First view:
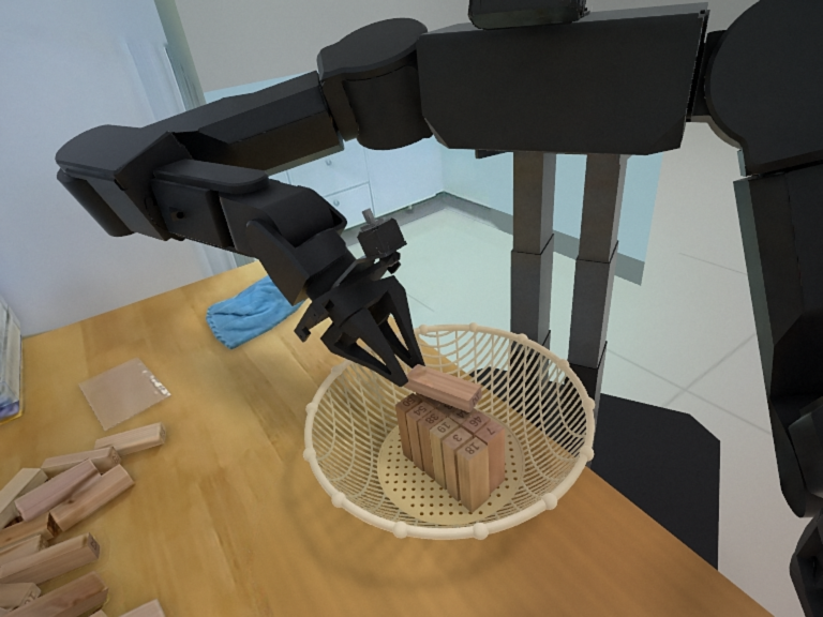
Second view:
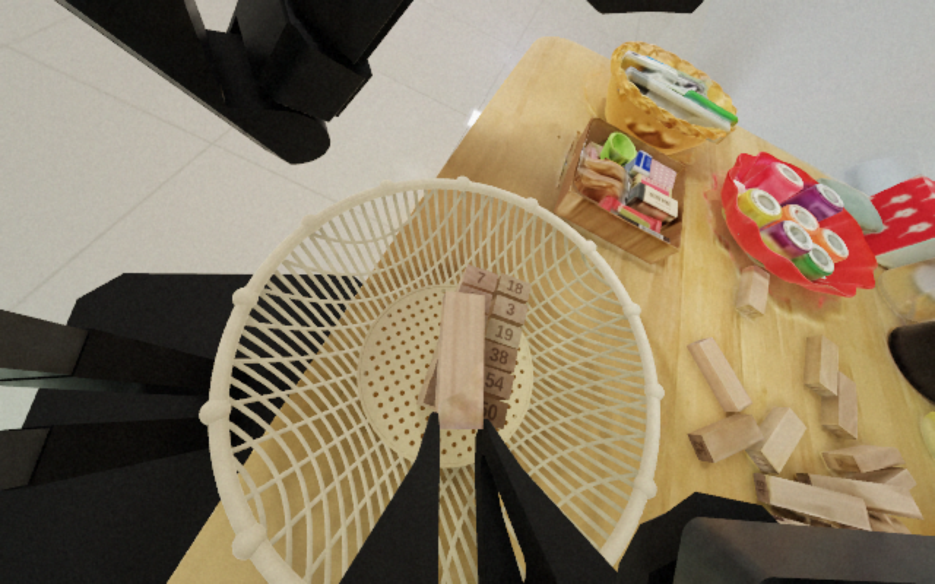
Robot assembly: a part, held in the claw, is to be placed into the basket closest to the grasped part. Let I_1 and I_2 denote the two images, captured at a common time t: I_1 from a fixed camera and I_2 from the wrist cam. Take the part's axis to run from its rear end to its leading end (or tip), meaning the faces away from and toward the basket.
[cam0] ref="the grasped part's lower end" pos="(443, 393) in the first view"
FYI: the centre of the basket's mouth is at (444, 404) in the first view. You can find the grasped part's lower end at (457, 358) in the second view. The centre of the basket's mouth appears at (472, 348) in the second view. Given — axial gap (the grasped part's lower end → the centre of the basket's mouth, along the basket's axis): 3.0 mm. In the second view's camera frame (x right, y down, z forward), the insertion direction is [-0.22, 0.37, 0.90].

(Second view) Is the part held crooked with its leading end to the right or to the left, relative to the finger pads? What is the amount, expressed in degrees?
0 degrees

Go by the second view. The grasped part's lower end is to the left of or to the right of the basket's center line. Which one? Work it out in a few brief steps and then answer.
Leading end at (457, 358), basket at (472, 348)
Gap along the axis ≈ 3.0 mm
Pushed straight in, it lands at (456, 359)
Its miss has a component of 15.4 px to the left
Scale that way ≈ 1.76 px/mm
Offset = 15.4 / 1.76 = 8.8 mm
Answer: Left

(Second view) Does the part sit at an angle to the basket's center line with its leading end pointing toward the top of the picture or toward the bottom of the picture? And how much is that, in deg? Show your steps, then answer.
Leading end at (457, 358)
10 mm back along its center line: (461, 356)
If it were straight, that would be at (461, 355)
The difference has a component of 0.4 px toward the bottom of the picture
At about 2.0 px/mm, that's 0.4 / 2.0 = 0.2 mm
Its rear end leans asin(0.2 / 10) = 1° that way, so its leading end points toward the top of the picture
Answer: Up, 1 degree

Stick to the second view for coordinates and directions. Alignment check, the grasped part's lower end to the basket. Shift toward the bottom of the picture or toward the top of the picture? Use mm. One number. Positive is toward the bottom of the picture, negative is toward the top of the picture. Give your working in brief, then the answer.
Leading end at (457, 358), basket at (472, 348)
Gap along the axis ≈ 3.0 mm
Pushed straight in, it lands at (456, 359)
Its miss has a component of 11.9 px toward the bottom of the picture
Scale that way ≈ 1.82 px/mm
Offset = 11.9 / 1.82 = 6.5 mm
Answer: -6.5
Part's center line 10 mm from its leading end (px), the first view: (442, 384)
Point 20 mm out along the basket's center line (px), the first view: (443, 386)
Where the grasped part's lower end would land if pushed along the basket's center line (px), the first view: (443, 395)
